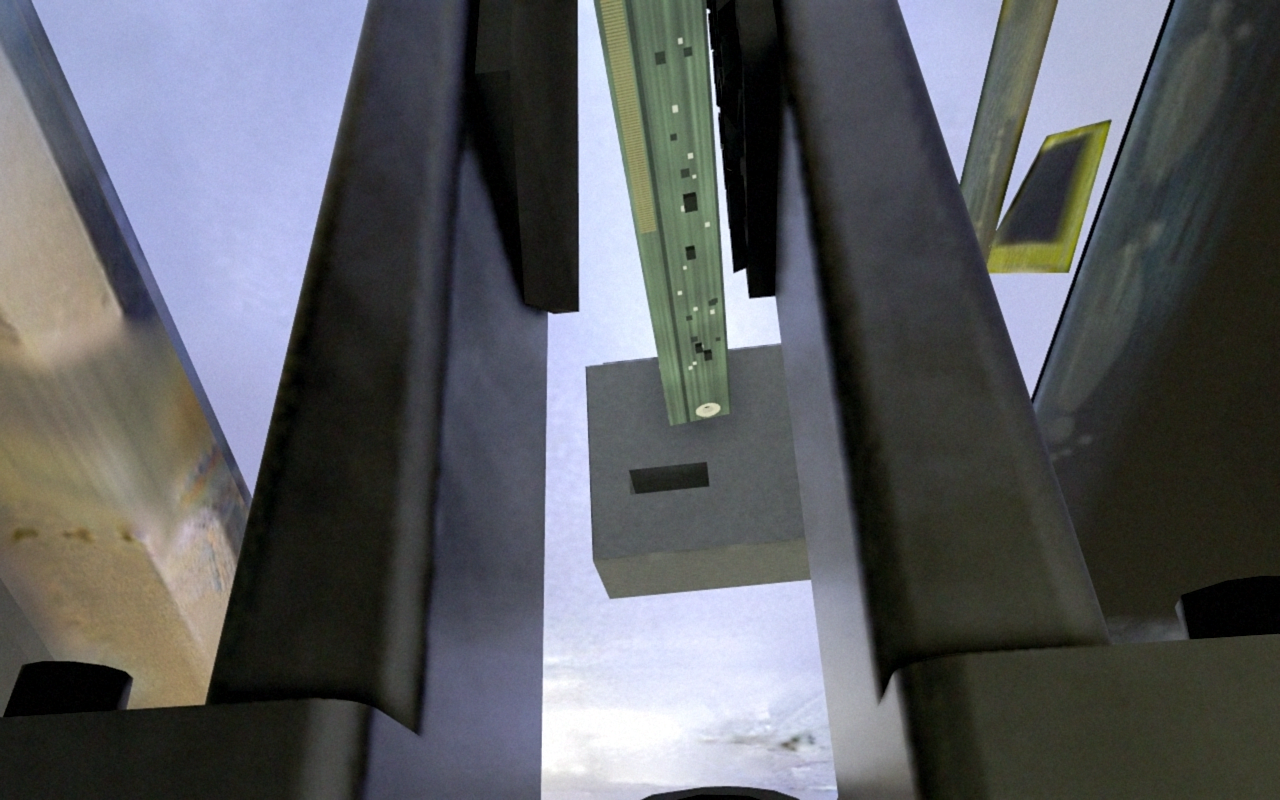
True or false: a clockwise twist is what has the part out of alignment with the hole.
False

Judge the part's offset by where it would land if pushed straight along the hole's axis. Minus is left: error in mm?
8.4 mm
